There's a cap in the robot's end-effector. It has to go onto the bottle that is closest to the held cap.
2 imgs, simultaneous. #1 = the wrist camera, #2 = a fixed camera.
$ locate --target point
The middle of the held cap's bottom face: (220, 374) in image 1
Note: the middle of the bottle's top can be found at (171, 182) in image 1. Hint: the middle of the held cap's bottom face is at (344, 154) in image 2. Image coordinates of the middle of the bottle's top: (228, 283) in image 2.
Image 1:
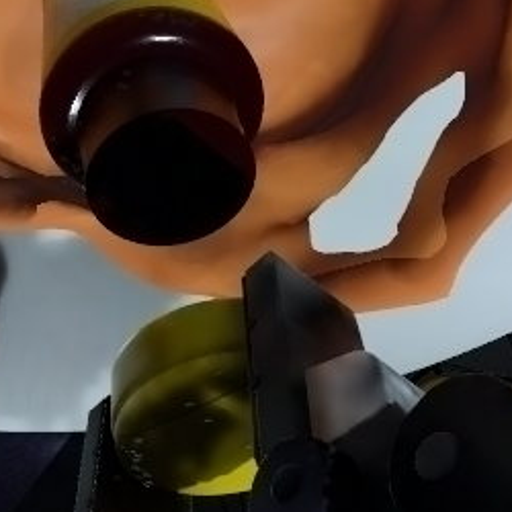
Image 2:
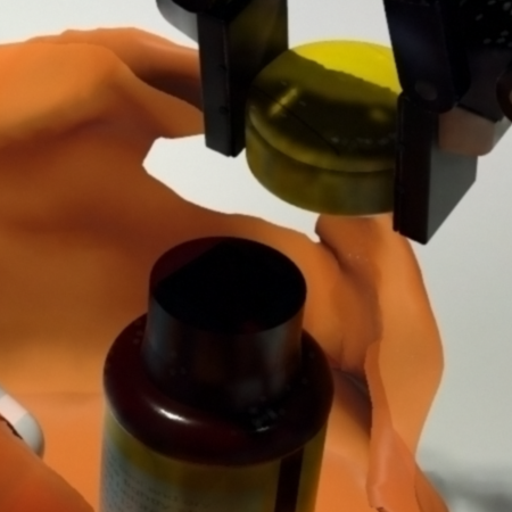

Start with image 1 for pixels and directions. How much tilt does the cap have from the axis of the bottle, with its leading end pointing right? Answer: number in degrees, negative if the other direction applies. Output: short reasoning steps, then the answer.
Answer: Leading end at (220, 374)
10 mm back along its center line: (228, 419)
If it were straight, that would be at (231, 420)
The difference has a component of 2.4 px left
At about 5.73 px/mm, that's 2.4 / 5.73 = 0.4 mm
Its tail end leans asin(0.4 / 10) = 2° that way, so its leading end points right
Answer: +2
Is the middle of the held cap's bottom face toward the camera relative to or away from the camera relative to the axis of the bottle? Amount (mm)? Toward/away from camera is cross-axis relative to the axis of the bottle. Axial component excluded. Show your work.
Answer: Image 1: leading end at (220, 374), bottle at (171, 182)
Image 2: leading end at (344, 154), bottle at (228, 283)
Let g be the gap along the axis, d the offset away from image 1's camera, and s the offset to the right in image 1
s ≈ -0.3 mm
In image 1 it looks 35.8 mm out along the axis: 0.62 g + 0.79 d = 35.8
In image 2 it looks 20.7 mm across the axis (right is positive): 0.94 d - 0.34 s = 20.7
Solving: g = 29.8 mm, d = 21.9 mm
Answer: 21.9 mm away
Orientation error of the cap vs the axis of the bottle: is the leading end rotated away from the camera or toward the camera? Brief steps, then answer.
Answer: If it were straight, the cap would be seen about 56° from end-on
It's seen about 53° from end-on
Its tail end leans 56 - 53 = 3° toward the camera, so its leading end points away from the camera
Answer: Away
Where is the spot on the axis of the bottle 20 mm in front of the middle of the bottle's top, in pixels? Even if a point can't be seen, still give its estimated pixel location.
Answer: (190, 254)
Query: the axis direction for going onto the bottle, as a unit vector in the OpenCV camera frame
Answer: [-0.16, -0.78, 0.61]
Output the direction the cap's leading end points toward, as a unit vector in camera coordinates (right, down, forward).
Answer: [-0.10, -0.75, 0.65]
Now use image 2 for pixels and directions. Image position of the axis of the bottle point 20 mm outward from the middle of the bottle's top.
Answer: (236, 205)
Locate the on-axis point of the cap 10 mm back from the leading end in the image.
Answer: (348, 114)
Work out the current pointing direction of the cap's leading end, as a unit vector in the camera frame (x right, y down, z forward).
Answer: [-0.05, 0.77, 0.63]
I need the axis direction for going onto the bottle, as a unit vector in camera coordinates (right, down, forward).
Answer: [-0.09, 0.81, 0.58]
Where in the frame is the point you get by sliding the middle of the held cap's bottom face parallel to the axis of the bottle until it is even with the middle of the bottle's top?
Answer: (328, 272)
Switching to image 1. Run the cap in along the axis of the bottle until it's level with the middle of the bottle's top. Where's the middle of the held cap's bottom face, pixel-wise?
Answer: (191, 261)
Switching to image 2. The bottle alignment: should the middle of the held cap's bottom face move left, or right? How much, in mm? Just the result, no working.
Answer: 20.4 mm left
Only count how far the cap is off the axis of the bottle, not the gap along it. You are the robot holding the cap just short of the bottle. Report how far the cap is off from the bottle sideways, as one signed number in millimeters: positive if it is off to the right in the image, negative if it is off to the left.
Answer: +20.4 mm
